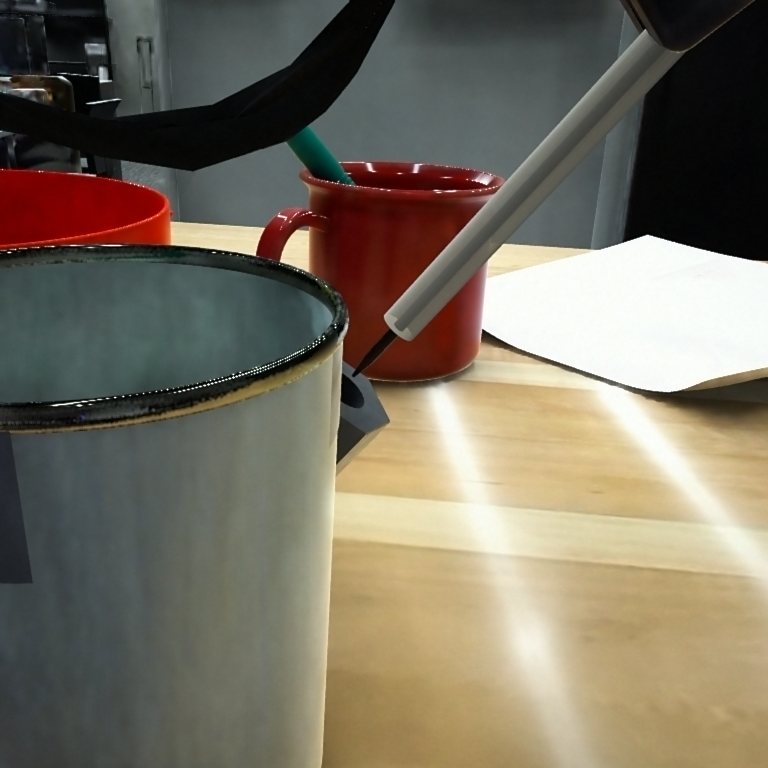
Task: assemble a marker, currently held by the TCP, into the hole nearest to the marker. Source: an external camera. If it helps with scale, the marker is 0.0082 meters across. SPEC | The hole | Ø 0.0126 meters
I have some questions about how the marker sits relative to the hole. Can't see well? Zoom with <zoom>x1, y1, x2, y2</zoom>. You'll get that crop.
<zoom>250, 300, 420, 470</zoom>
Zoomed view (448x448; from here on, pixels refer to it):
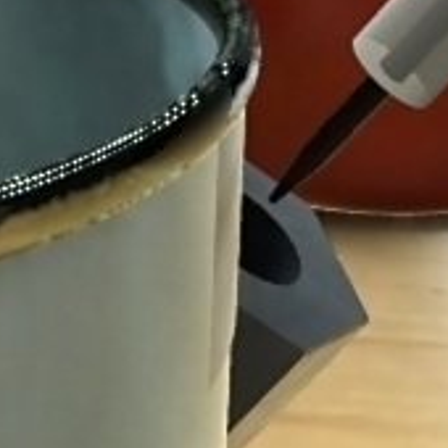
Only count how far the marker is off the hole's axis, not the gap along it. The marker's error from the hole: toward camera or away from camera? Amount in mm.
Toward camera, 3.7 mm.
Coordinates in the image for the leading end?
[271, 201]
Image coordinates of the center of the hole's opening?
[246, 231]
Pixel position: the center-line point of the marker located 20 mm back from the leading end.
[422, 38]
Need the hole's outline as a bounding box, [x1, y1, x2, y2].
[189, 179, 301, 285]
